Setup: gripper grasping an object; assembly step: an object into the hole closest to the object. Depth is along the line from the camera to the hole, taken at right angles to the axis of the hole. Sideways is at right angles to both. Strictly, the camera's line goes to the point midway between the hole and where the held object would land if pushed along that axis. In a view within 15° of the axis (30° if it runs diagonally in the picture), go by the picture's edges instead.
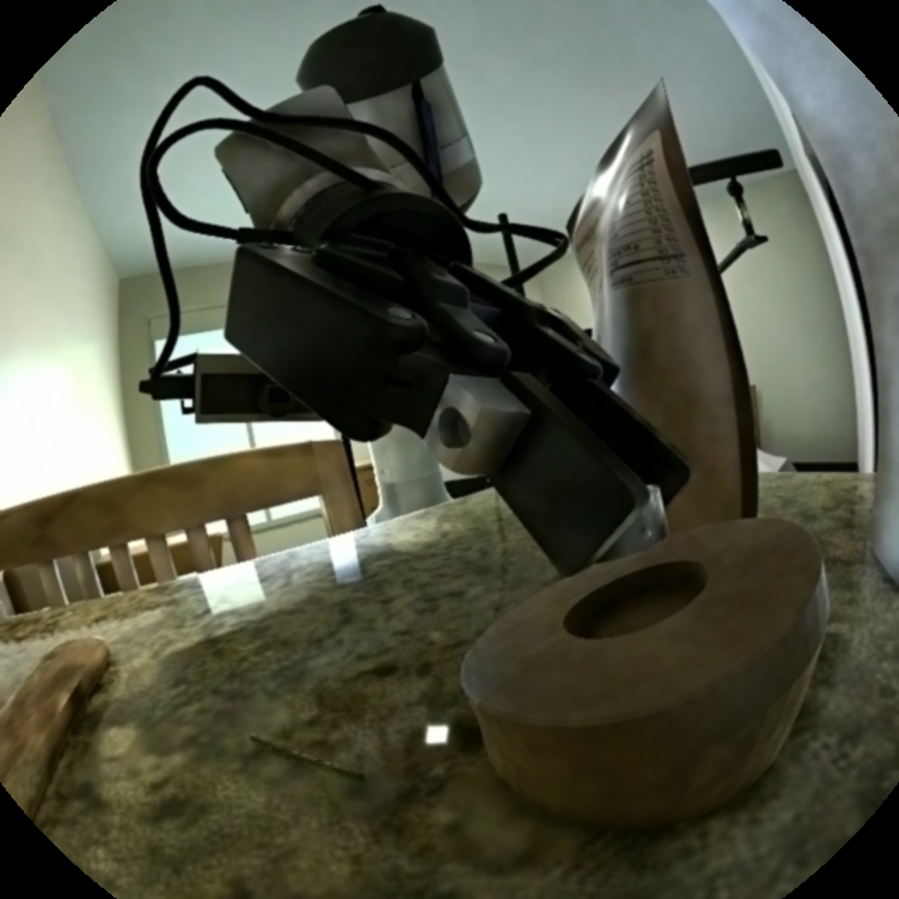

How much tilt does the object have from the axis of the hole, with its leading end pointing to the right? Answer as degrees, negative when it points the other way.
-9
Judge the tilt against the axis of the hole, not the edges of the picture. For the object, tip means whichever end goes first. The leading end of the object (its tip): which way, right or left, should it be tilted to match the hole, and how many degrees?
Right, 9°
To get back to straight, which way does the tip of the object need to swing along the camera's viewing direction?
Away from the camera
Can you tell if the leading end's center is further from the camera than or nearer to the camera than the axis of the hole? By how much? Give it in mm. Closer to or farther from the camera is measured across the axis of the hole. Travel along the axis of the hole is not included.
5.7 mm further
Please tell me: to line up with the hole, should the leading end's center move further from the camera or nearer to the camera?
nearer
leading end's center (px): (608, 548)
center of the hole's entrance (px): (635, 596)
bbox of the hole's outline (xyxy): [562, 560, 708, 638]
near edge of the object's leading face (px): (612, 561)
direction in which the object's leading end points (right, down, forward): [0.21, 0.96, -0.17]
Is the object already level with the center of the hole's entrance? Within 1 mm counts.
no
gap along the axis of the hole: 10.9 mm
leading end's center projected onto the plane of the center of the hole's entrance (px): (623, 591)
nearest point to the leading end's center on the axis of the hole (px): (619, 551)
